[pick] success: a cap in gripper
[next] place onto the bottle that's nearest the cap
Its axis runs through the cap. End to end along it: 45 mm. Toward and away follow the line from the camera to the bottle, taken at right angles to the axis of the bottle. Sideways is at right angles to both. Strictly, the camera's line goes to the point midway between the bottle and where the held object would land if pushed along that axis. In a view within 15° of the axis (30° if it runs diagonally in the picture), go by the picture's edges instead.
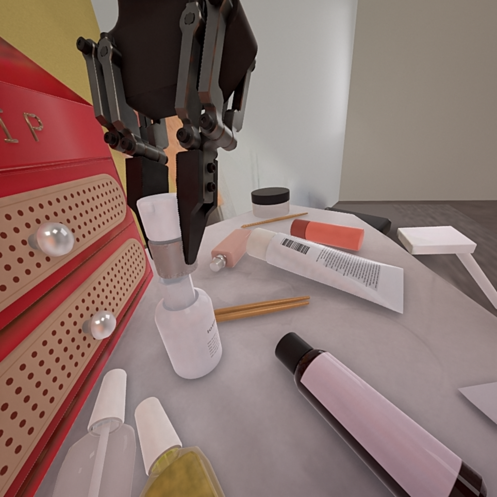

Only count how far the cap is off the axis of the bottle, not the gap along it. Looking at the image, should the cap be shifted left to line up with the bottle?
Yes
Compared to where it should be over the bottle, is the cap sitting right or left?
right
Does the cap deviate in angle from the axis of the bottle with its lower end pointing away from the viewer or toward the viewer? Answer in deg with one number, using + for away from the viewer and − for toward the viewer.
-2
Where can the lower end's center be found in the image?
x=178, y=268
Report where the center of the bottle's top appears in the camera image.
x=174, y=276
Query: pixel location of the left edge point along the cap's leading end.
x=157, y=274
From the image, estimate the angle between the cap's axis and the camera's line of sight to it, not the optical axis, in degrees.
64 deg
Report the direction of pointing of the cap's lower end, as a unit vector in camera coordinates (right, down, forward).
[0.10, 0.91, 0.41]
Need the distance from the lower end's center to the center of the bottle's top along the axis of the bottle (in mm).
4.9 mm
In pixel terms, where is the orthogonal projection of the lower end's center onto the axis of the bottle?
x=172, y=269
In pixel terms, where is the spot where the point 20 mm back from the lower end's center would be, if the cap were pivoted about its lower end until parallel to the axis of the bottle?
x=170, y=239
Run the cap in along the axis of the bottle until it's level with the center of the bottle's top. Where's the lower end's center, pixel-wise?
x=180, y=275
